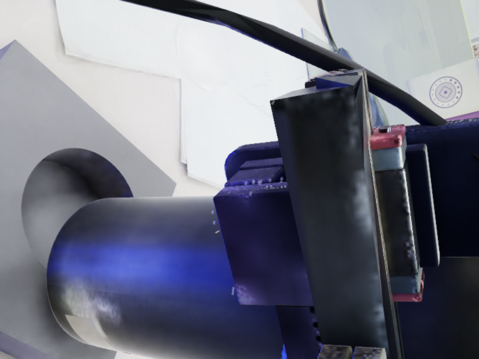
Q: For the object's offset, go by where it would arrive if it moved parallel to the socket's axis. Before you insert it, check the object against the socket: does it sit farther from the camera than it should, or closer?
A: Closer
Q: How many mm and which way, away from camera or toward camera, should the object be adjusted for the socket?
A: 9.6 mm away from the camera.
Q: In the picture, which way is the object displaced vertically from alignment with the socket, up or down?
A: Down
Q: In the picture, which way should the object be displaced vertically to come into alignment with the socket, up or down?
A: Up
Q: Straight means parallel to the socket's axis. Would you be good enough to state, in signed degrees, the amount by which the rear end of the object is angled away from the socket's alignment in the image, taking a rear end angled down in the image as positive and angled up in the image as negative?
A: +10°
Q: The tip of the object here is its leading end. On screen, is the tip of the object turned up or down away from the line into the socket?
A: up
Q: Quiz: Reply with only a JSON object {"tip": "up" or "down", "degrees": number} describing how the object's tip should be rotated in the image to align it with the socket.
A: {"tip": "down", "degrees": 10}
